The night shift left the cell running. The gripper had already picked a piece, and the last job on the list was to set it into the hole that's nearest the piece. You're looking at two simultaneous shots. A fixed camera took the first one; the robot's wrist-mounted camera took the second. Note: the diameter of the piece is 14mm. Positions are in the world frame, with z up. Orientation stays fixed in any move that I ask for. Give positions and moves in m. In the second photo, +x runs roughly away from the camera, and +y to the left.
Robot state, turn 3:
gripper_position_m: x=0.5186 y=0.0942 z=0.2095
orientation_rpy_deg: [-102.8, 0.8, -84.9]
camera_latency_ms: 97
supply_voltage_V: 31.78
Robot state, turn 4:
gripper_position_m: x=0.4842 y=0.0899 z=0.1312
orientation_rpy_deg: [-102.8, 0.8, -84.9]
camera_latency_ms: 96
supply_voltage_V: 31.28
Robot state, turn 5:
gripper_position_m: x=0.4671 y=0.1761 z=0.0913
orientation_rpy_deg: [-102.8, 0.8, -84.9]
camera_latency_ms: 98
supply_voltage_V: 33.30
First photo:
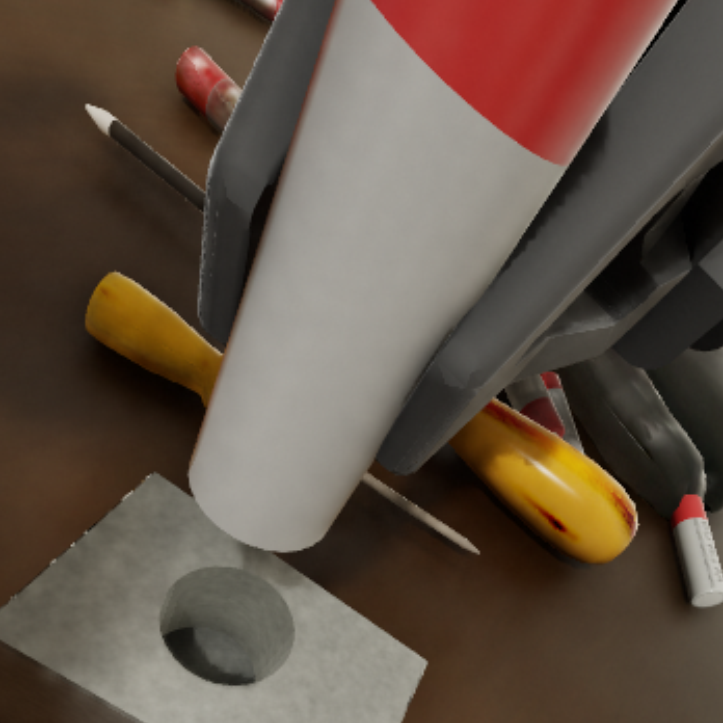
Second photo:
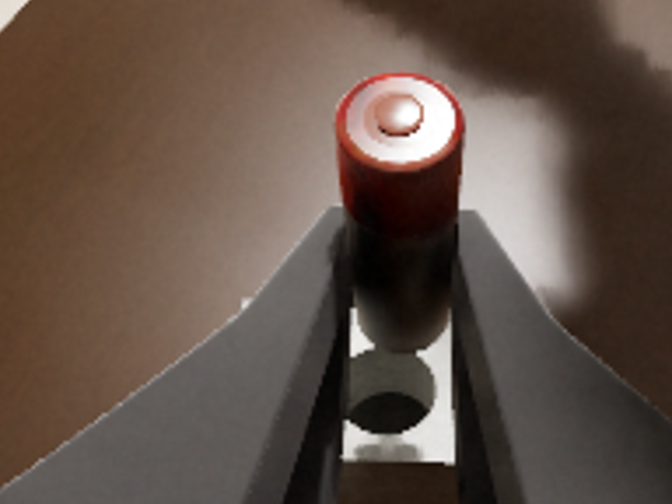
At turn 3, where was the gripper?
x=0.5186 y=0.0942 z=0.2095
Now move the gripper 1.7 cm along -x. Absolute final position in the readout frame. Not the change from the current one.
x=0.4501 y=0.1761 z=0.0913
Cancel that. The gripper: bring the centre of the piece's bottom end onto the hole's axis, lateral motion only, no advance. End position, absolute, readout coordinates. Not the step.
x=0.4662 y=0.1795 z=0.0913
